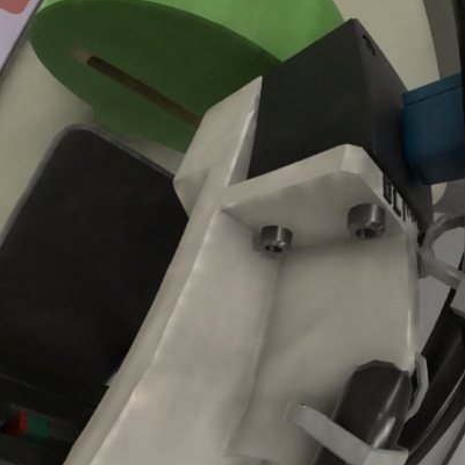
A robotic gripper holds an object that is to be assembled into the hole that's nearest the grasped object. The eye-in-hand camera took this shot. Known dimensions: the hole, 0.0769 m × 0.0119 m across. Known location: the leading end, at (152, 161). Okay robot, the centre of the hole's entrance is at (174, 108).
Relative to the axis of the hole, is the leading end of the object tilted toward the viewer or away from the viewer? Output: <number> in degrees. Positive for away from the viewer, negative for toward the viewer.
-6.2
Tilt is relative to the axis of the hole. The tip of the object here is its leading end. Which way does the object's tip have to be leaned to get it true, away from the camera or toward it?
Away
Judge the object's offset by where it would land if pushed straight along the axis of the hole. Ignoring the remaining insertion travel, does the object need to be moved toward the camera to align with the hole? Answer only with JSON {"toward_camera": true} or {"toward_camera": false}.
{"toward_camera": true}
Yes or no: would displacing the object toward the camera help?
Yes
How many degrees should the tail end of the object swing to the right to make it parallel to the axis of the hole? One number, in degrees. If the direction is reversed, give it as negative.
5.6
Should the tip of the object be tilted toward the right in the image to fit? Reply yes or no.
no
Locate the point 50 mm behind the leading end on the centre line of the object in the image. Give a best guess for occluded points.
(88, 270)
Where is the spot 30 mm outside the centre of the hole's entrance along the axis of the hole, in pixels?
(144, 178)
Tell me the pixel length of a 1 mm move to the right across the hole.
2.6
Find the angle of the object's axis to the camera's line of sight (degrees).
85.4°
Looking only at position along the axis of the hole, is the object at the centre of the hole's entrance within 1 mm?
no
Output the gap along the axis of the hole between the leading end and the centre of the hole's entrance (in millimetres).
21.9 mm
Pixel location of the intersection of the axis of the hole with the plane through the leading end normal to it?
(152, 159)
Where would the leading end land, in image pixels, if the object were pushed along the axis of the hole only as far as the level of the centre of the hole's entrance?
(174, 112)
